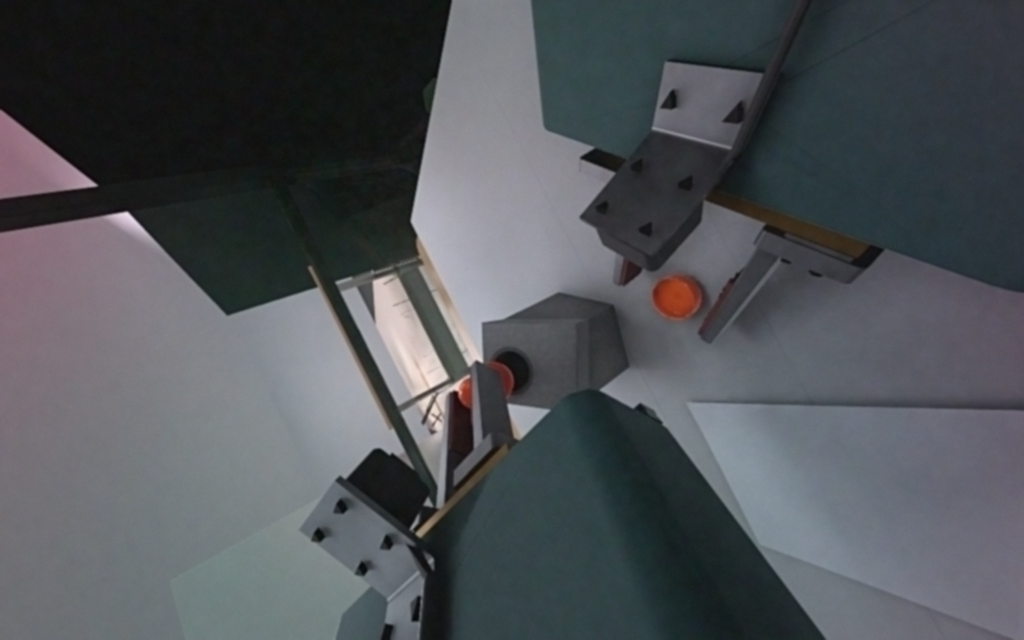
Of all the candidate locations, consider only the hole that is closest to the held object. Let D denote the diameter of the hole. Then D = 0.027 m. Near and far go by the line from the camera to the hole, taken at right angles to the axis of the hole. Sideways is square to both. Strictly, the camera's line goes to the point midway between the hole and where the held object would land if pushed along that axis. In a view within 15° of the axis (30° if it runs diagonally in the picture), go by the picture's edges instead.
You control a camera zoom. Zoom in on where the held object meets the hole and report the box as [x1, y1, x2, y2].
[470, 330, 570, 430]
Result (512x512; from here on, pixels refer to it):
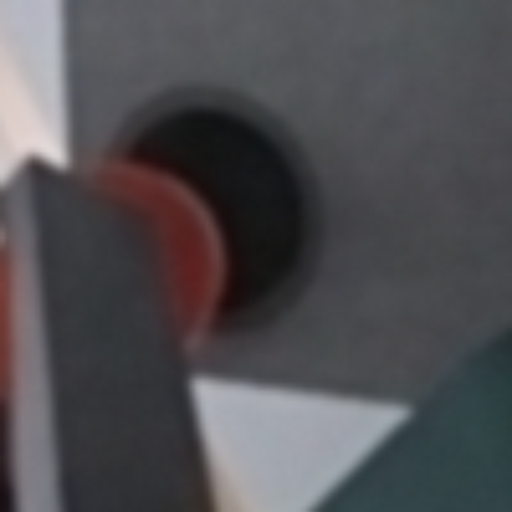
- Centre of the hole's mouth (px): [207, 210]
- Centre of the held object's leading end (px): [149, 254]
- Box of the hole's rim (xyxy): [117, 106, 303, 313]
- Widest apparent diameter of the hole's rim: 210 px
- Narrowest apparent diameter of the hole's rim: 180 px
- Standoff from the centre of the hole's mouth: 3.0 mm
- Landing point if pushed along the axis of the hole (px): [159, 248]
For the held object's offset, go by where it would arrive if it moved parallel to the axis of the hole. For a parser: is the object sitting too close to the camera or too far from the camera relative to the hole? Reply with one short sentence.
It is too far from the camera.
